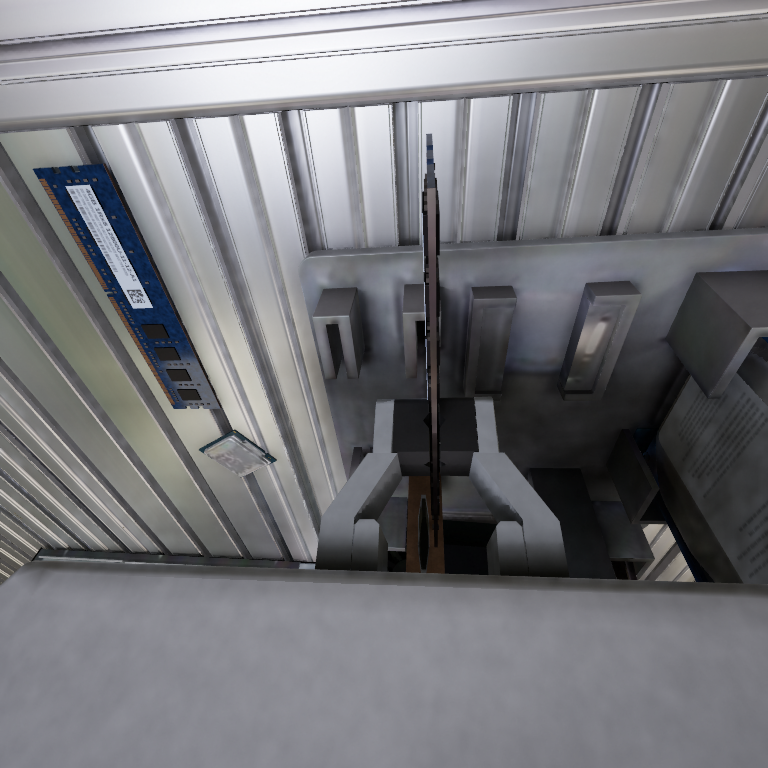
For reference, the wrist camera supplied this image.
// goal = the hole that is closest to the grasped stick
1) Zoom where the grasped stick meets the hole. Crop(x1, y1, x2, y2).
crop(280, 290, 710, 720)
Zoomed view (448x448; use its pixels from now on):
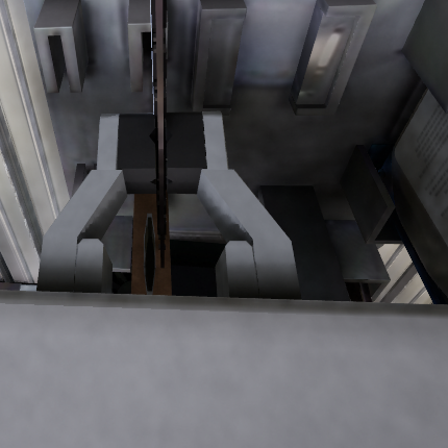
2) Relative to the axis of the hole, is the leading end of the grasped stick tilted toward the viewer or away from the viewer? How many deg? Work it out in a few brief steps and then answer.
If it were straight, the grasped stick would be seen about 31° from end-on
It's seen about 28° from end-on
Its tail end leans 31 - 28 = 3° toward the viewer, so its leading end points away from the viewer
Final answer: 3° away
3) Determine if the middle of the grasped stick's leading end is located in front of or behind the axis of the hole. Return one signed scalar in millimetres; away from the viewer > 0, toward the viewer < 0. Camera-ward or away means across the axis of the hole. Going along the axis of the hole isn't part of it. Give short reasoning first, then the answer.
Leading end at (161, 230), hole at (149, 251)
Gap along the axis ≈ 4.7 mm
Pushed straight in, it lands at (161, 236)
Its miss has a component of 15.2 px away from the viewer
Scale that way ≈ 2.32 px/mm
Offset = 15.2 / 2.32 = 6.6 mm
Final answer: 6.6
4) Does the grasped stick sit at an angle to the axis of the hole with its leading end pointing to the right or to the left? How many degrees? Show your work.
Leading end at (161, 230)
50 mm back along its center line: (160, 152)
If it were straight, that would be at (162, 145)
The difference has a component of 1.8 px to the left
At about 3.2 px/mm, that's 1.8 / 3.2 = 0.6 mm
Its tail end leans asin(0.6 / 50) = 1° that way, so its leading end points to the right
Final answer: 1° right
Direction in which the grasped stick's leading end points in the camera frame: [0.09, 0.70, 0.71]
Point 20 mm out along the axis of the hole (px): (148, 223)
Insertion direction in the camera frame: [0.08, 0.74, 0.66]
